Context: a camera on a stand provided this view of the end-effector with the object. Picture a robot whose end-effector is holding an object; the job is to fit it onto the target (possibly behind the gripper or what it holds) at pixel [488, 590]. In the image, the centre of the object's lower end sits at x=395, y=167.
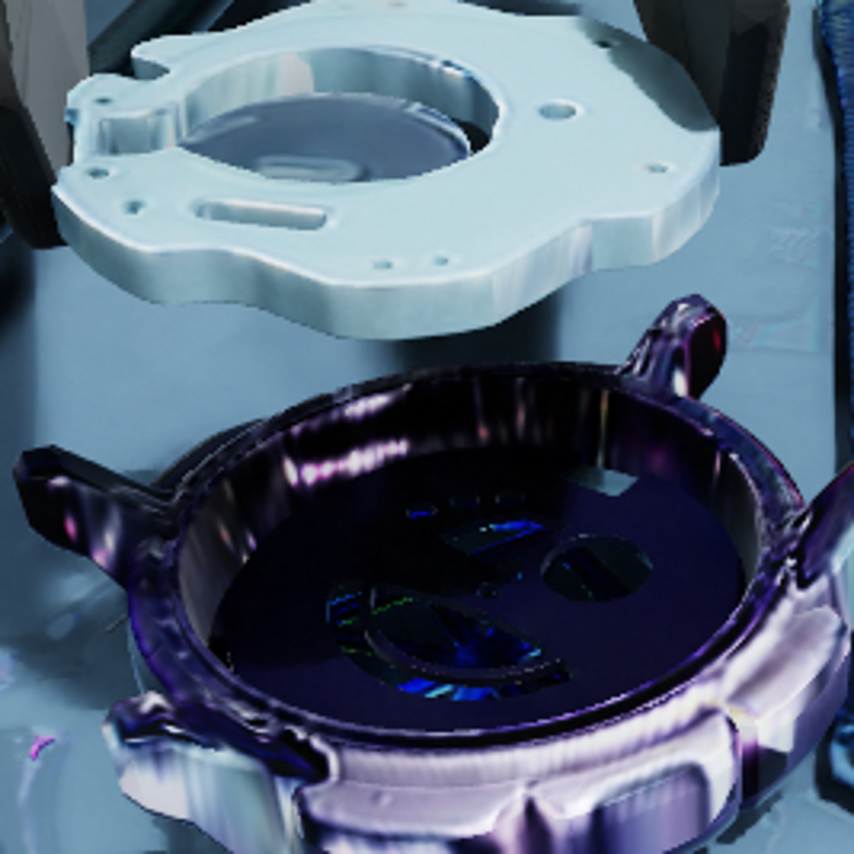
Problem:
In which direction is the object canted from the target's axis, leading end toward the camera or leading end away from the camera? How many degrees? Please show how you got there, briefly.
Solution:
Leading end at x=395, y=167
10 mm back along its center line: x=378, y=4
If it were straight, that would be at x=373, y=2
The difference has a component of 2.1 px toward the camera
At about 6.11 px/mm, that's 2.1 / 6.11 = 0.3 mm
Its tail end leans asin(0.3 / 10) = 2° that way, so its leading end points away from the camera
=> 2 degrees away
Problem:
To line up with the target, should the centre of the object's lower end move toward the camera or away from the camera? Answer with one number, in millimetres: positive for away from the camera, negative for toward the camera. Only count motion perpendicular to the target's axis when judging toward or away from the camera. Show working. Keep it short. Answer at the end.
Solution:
Leading end at x=395, y=167, target at x=488, y=590
Gap along the axis ≈ 32.6 mm
Pushed straight on, it lands at x=449, y=583
Its miss has a component of 11.6 px away from the camera
Scale that way ≈ 8.47 px/mm
Offset = 11.6 / 8.47 = 1.4 mm
=> -1.4
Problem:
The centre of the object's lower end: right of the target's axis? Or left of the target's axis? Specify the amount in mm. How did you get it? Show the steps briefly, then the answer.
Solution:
Leading end at x=395, y=167, target at x=488, y=590
Gap along the axis ≈ 32.6 mm
Pushed straight on, it lands at x=449, y=583
Its miss has a component of 38.2 px left
Scale that way ≈ 13.69 px/mm
Offset = 38.2 / 13.69 = 2.8 mm
=> 2.8 mm left
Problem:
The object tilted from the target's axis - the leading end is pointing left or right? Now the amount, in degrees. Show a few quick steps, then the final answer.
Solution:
Leading end at x=395, y=167
10 mm back along its center line: x=378, y=4
If it were straight, that would be at x=373, y=2
The difference has a component of 4.8 px right
At about 17.76 px/mm, that's 4.8 / 17.76 = 0.3 mm
Its tail end leans asin(0.3 / 10) = 2° that way, so its leading end points left
=> 2 degrees left
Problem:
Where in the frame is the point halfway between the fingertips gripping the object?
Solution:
x=399, y=134
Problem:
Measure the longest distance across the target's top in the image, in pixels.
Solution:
524
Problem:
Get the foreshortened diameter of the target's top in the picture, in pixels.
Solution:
325
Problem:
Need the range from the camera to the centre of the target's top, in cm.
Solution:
12.0 cm
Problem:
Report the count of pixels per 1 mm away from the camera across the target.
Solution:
8.5
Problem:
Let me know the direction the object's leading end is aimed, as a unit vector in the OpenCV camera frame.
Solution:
[-0.03, 0.75, 0.66]
